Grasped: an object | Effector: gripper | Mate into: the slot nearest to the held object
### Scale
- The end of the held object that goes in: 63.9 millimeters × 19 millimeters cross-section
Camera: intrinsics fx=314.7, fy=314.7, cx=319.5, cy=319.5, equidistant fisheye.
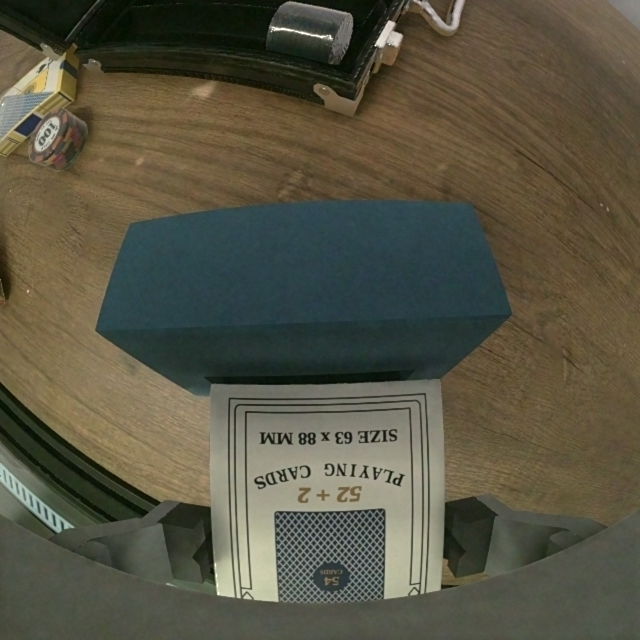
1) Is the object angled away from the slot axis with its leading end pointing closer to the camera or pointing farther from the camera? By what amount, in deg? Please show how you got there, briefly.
If it were straight, the object would be seen about 77° from end-on
It's seen about 83° from end-on
Its rear end leans 83 - 77 = 6° farther from the camera, so its leading end points closer to the camera
Answer: closer, 6 degrees
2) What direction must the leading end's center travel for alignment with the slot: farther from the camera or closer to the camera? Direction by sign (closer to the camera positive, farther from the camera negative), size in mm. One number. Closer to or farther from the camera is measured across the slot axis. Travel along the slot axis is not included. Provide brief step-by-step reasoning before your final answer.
Leading end at x=325, y=387, slot at x=309, y=383
Gap along the axis ≈ 4.3 mm
Pushed straight in, it lands at x=325, y=373
Its miss has a component of 10.1 px closer to the camera
Scale that way ≈ 0.82 px/mm
Offset = 10.1 / 0.82 = 12.3 mm
Answer: -12.3
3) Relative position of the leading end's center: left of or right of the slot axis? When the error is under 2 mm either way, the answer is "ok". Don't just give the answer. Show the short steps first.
Leading end at x=325, y=387, slot at x=309, y=383
Gap along the axis ≈ 4.3 mm
Pushed straight in, it lands at x=325, y=373
Its miss has a component of 16.1 px right
Scale that way ≈ 3.17 px/mm
Offset = 16.1 / 3.17 = 5.1 mm
Answer: right
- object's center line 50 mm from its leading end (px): x=328, y=550
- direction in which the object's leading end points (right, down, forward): [-0.02, -0.95, 0.33]
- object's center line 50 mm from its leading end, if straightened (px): x=331, y=556
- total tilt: 7 degrees
